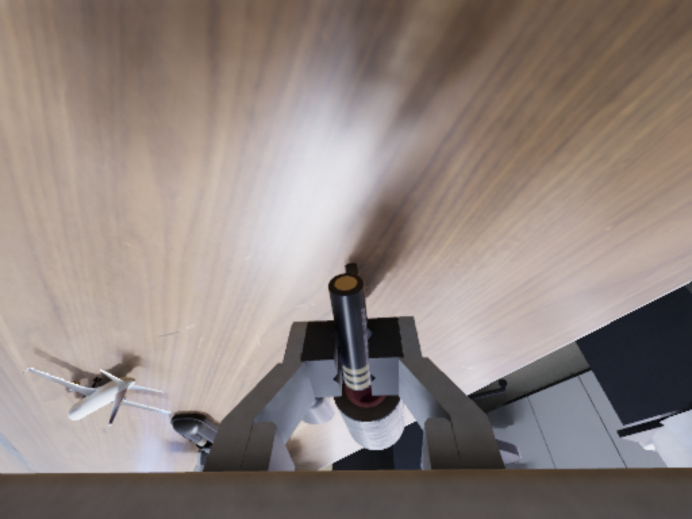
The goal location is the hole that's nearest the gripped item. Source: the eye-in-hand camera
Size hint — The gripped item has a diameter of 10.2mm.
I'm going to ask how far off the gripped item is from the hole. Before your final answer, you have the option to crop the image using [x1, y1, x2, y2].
[260, 309, 470, 519]
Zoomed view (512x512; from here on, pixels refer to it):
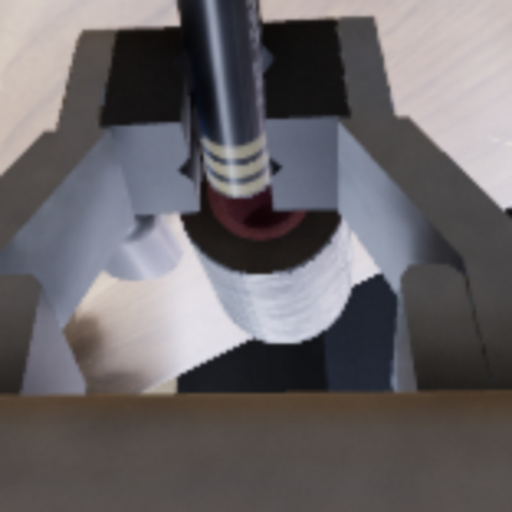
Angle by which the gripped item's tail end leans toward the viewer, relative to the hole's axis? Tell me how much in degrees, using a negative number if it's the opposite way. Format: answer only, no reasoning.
-10
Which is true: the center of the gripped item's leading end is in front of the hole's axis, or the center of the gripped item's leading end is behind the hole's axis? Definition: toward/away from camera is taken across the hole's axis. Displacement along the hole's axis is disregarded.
In front
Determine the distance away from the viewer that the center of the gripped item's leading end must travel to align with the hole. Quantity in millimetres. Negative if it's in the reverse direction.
+5.8
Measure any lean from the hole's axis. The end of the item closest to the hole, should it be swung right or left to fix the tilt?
It should be swung right.
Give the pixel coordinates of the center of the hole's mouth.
(260, 183)
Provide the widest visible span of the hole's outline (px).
88
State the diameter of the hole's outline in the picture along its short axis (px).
85
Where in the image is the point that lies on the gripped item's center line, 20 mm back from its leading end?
(228, 80)
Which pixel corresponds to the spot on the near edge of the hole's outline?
(272, 226)
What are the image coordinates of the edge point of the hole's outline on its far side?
(248, 143)
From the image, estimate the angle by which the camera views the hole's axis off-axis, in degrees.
24
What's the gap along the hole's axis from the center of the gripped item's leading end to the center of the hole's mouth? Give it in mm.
18.6 mm
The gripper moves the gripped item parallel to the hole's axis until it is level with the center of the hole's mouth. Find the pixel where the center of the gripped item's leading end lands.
(255, 221)
